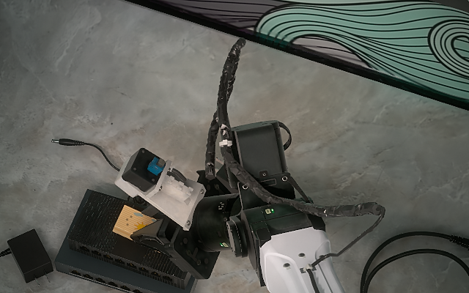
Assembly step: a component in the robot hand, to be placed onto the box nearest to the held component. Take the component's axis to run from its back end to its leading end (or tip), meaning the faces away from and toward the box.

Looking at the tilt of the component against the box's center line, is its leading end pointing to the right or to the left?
Left

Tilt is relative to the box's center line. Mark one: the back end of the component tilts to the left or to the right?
right

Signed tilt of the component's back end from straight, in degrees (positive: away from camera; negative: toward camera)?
-7°
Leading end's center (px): (141, 231)
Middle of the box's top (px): (137, 234)
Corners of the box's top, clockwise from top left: (92, 189), (206, 229), (184, 280), (67, 238)
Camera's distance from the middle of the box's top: 136.2 cm
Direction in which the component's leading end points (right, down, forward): [-0.24, 0.44, 0.87]
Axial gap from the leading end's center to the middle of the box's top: 8.1 mm
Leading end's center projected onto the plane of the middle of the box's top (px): (141, 235)
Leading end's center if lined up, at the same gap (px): (136, 230)
